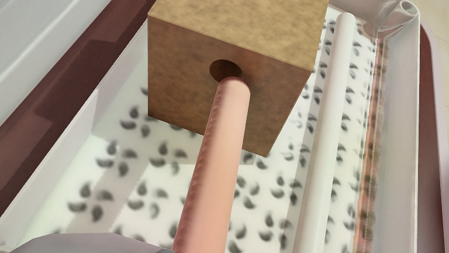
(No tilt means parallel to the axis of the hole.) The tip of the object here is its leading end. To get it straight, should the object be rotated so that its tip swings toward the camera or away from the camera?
Toward the camera

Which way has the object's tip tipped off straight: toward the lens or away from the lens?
Away from the lens, by 15°.

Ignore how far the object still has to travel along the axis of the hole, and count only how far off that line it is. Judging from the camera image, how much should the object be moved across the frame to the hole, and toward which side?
6.3 mm toward the left

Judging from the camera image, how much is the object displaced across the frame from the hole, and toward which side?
6.3 mm toward the right

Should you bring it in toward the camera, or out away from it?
In toward the camera

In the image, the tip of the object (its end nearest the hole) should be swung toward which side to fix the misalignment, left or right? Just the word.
right
